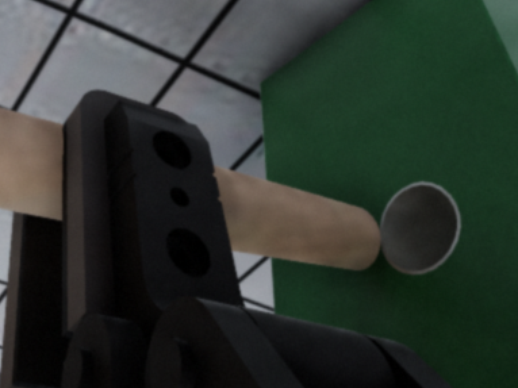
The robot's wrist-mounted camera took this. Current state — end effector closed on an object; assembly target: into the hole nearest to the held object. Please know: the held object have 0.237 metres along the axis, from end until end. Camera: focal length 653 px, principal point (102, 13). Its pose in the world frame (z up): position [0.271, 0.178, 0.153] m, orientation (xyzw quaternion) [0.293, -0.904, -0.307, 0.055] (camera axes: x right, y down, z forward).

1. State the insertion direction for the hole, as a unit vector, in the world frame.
[-1.00, 0.00, 0.00]
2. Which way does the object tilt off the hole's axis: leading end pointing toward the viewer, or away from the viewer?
Away
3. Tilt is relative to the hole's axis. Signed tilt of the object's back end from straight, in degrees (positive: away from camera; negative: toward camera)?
-5°
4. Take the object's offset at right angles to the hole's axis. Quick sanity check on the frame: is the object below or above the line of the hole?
Below
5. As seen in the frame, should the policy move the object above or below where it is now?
Above
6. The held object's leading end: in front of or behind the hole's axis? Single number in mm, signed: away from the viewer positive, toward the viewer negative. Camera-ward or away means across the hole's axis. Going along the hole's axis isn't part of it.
8
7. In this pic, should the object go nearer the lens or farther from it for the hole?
Nearer
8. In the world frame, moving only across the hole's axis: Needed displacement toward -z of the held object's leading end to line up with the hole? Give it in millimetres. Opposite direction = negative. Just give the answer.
-2
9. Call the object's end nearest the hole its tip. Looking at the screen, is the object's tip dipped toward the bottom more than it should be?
No
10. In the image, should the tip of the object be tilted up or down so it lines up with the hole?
down
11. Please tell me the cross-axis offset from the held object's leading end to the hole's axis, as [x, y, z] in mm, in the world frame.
[0.0, -11.2, 1.9]
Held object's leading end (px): (360, 238)
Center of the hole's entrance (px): (417, 226)
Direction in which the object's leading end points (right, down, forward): [0.88, 0.30, 0.37]
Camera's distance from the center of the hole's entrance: 14.6 cm
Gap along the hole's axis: 3 mm
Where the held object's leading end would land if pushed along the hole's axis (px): (369, 244)
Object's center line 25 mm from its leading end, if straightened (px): (268, 187)
